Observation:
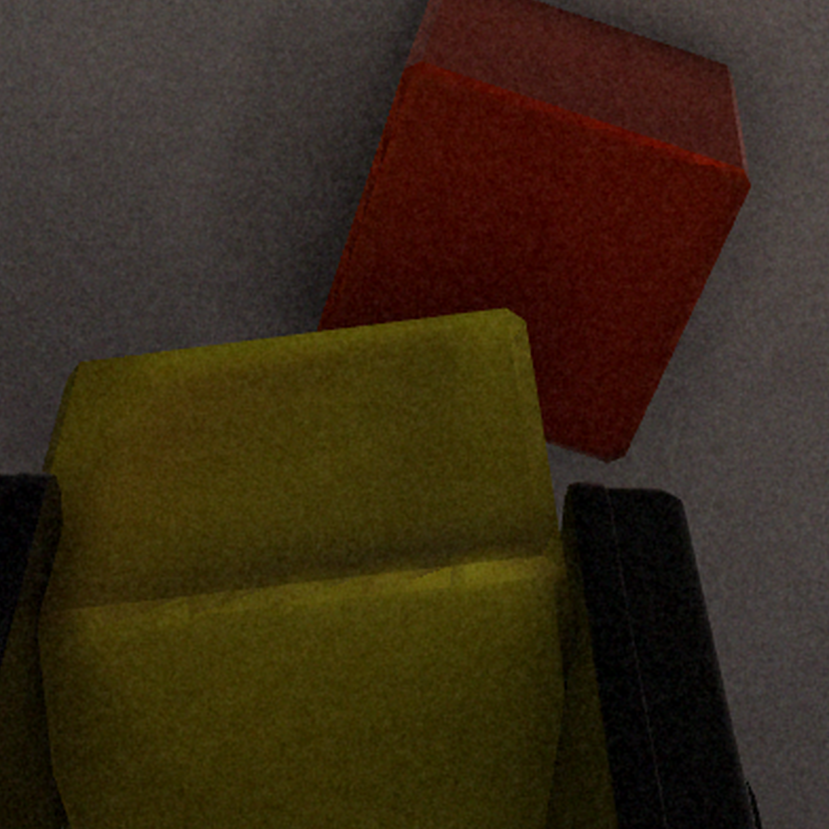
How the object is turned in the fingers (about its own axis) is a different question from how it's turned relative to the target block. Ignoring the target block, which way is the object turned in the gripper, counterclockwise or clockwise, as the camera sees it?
It's turned counterclockwise in the gripper.

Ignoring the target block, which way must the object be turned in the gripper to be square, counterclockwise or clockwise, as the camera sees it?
It must be turned clockwise in the gripper.

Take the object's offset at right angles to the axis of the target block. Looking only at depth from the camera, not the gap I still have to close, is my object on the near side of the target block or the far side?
It's on the far side.

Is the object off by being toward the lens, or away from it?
Away from the lens, 6.1 mm.

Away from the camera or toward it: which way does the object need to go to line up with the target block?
toward

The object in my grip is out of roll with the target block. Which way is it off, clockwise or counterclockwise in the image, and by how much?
Counterclockwise, by 25°.

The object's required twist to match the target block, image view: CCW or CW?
CW

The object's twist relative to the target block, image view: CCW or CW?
CCW

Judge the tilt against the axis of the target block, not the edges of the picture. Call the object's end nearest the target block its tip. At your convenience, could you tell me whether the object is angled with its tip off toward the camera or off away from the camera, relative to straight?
Toward

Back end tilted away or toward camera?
away

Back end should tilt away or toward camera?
toward

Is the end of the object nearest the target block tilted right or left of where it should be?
left

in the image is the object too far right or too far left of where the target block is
too far left
